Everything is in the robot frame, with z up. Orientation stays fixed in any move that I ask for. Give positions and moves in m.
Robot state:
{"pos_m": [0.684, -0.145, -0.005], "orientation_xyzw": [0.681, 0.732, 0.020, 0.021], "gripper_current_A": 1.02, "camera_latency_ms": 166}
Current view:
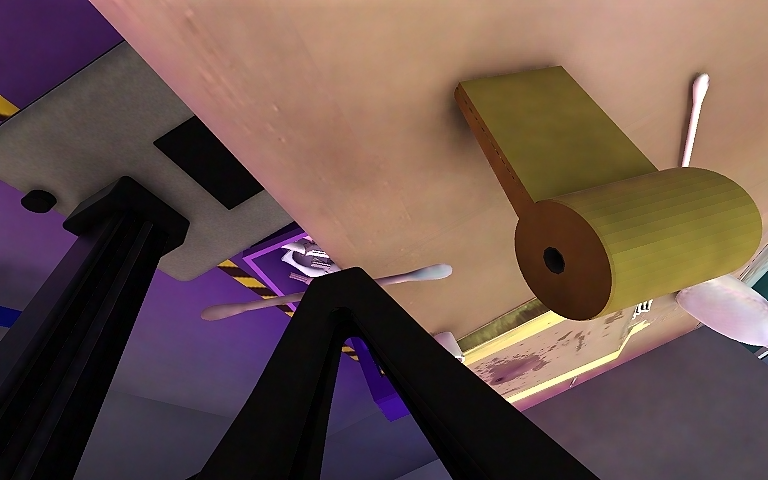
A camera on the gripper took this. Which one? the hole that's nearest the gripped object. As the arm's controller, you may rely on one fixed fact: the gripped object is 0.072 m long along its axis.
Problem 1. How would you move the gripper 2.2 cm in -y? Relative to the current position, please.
[0.000, -0.022, 0.000]
